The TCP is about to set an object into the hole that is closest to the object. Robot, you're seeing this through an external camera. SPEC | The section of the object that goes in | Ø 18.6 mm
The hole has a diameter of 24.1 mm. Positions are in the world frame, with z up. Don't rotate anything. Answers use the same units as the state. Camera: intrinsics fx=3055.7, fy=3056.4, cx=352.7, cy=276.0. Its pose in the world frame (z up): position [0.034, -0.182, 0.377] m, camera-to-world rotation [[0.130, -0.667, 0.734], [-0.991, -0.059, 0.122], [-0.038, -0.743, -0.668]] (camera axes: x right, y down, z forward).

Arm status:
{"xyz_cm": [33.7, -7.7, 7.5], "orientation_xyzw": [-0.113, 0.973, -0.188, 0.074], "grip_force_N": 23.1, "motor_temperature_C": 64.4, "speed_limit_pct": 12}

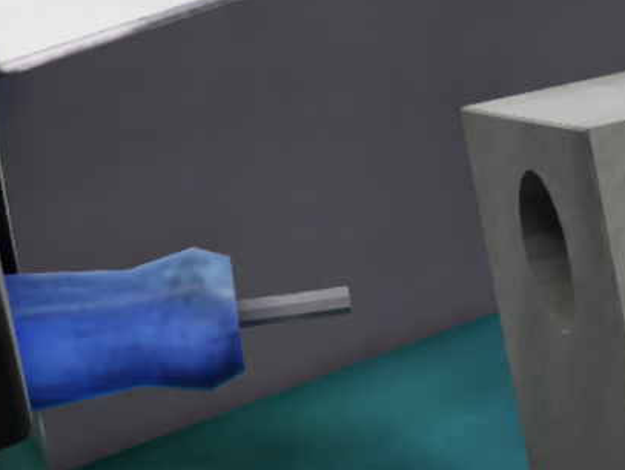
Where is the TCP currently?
[33.7, -7.7, 7.5]

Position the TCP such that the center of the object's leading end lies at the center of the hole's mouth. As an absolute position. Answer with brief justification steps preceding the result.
Now at [33.7, -7.7, 7.5]
Move by [1.2, -2.7, 0.1]
x: 33.7 + 1.2 = 34.9
y: -7.7 - 2.7 = -10.4
z: 7.5 + 0.1 = 7.6
So: [34.9, -10.4, 7.6]
